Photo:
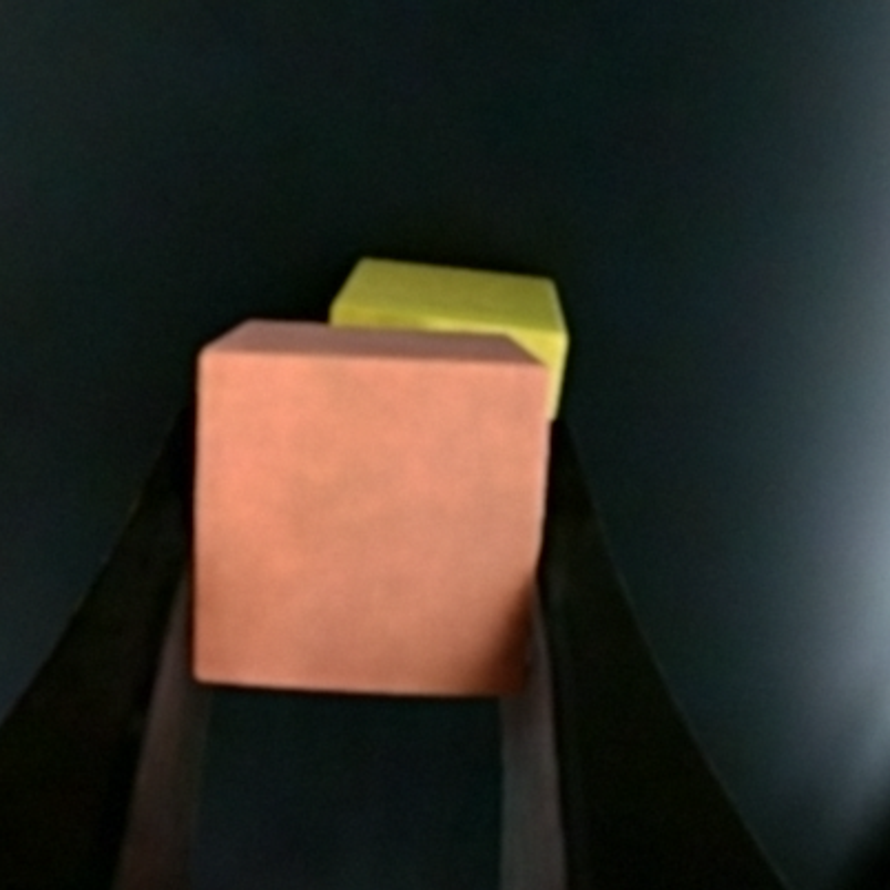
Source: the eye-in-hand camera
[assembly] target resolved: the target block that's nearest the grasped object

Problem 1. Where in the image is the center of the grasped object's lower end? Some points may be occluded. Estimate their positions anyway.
(371, 459)

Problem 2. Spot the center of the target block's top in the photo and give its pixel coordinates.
(433, 429)

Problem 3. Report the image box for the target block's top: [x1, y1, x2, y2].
[308, 302, 568, 547]

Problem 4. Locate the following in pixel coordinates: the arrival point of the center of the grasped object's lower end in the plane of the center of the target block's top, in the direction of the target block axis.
(386, 411)

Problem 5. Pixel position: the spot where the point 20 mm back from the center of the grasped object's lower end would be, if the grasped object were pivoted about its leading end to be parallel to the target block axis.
(352, 525)

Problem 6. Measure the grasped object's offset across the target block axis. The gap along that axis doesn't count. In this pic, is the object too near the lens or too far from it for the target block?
Too near

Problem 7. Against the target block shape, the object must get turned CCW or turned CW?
CW

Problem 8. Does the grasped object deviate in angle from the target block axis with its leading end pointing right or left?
left

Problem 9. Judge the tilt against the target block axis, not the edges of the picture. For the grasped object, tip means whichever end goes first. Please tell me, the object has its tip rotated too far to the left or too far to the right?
Too far to the left.

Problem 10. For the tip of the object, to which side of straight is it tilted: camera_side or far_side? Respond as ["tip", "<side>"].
["tip", "far_side"]

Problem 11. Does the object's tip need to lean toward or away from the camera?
It needs to lean toward the camera.

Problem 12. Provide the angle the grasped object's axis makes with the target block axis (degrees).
12

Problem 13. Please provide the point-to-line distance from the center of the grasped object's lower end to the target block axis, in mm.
8
